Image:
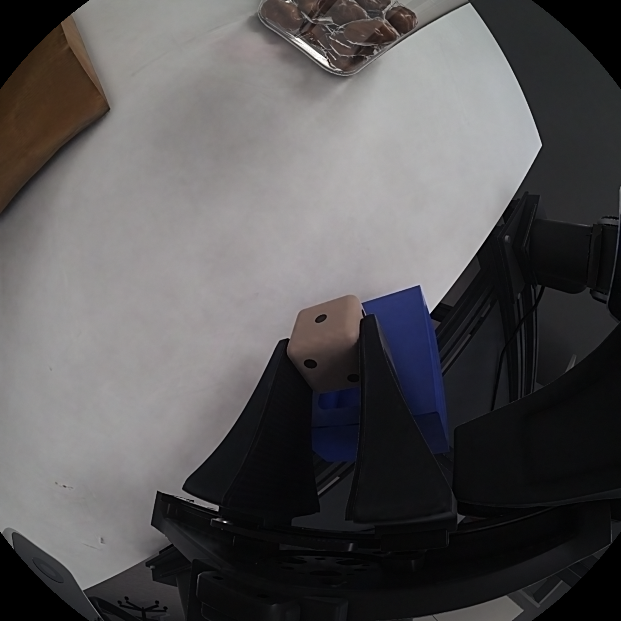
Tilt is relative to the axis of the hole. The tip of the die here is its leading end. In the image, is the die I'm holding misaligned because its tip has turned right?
No
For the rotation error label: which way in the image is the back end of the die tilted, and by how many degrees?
Right, 3.0°
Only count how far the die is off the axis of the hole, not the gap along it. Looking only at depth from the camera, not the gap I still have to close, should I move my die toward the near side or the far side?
Toward the far side.
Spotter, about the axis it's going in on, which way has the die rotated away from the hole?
Counterclockwise
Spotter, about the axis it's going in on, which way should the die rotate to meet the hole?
Clockwise
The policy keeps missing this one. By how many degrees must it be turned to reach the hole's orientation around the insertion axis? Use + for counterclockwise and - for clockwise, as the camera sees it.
-5.2°
